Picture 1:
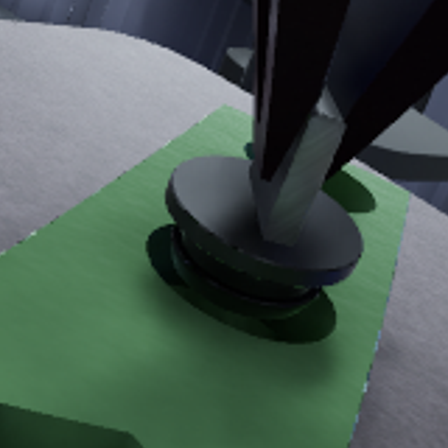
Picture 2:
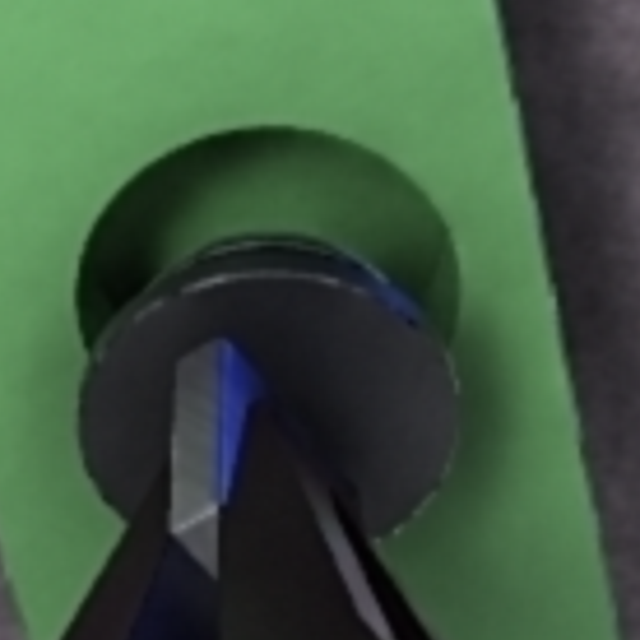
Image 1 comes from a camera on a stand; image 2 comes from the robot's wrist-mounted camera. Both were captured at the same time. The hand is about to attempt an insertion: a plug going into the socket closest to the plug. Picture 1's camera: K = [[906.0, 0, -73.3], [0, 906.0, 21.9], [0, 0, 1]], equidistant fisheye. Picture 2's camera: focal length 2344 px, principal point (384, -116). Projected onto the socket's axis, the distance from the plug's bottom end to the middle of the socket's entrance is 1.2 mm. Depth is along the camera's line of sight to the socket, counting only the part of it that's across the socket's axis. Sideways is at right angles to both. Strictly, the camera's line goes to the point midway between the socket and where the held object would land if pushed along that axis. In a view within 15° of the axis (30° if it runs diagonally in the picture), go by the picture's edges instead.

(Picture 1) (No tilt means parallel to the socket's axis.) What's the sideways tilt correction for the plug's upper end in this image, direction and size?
Right, 2°

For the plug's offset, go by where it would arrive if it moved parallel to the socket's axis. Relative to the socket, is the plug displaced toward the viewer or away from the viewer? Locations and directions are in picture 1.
Toward the viewer

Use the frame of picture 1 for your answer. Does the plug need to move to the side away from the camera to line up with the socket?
Yes

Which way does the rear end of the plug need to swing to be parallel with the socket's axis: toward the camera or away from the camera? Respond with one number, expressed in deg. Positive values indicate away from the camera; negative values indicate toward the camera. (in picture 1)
5

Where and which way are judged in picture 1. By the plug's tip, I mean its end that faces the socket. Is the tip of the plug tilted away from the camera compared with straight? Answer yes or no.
yes
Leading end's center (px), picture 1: (238, 275)
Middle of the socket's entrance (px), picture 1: (243, 279)
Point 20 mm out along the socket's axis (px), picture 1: (299, 162)
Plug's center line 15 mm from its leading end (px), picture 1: (277, 190)
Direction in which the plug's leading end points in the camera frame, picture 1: [-0.21, 0.91, 0.35]
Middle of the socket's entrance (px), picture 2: (269, 298)
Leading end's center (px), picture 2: (267, 332)
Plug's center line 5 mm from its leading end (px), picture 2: (268, 371)
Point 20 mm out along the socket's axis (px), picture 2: (273, 439)
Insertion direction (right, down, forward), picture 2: [-0.06, -0.37, 0.93]
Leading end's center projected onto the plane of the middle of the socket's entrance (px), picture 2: (267, 324)
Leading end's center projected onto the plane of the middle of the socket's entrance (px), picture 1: (235, 282)
